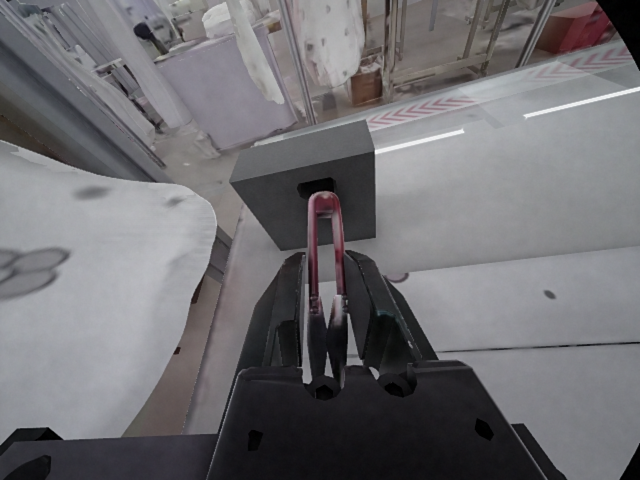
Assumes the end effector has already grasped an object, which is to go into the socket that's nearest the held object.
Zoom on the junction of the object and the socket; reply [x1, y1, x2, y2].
[260, 150, 410, 300]
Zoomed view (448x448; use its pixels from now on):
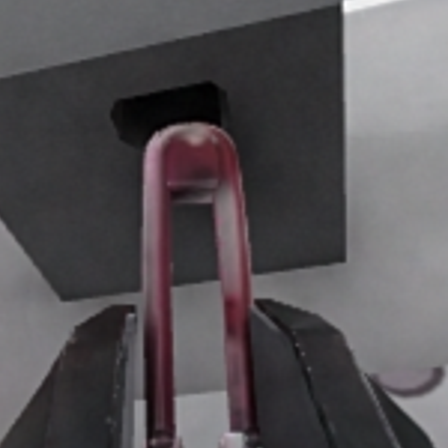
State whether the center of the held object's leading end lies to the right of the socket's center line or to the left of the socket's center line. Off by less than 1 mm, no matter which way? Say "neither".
right
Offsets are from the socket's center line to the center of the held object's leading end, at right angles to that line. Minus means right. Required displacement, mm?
4.0 mm
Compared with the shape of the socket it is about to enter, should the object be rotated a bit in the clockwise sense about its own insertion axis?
No
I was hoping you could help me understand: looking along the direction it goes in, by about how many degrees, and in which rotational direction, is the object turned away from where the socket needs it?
13° clockwise
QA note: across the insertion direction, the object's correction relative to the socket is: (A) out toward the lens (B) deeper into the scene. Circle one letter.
A
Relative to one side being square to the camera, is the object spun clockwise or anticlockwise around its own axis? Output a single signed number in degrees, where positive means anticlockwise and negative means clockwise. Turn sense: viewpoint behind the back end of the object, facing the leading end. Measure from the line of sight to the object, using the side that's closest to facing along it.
-3
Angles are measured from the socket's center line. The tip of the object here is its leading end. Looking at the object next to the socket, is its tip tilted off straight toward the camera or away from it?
Its tip is tilted off toward the camera.
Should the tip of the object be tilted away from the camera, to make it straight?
Yes
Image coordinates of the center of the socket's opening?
[170, 116]
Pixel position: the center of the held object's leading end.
[190, 129]
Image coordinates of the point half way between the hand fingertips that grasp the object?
[195, 311]
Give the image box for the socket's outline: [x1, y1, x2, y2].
[109, 81, 231, 148]
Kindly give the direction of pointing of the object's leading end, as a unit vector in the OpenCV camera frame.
[-0.02, -0.91, 0.41]
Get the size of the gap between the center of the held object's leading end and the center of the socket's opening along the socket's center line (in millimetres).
1.3 mm
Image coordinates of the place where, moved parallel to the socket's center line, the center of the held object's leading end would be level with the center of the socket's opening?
[190, 125]
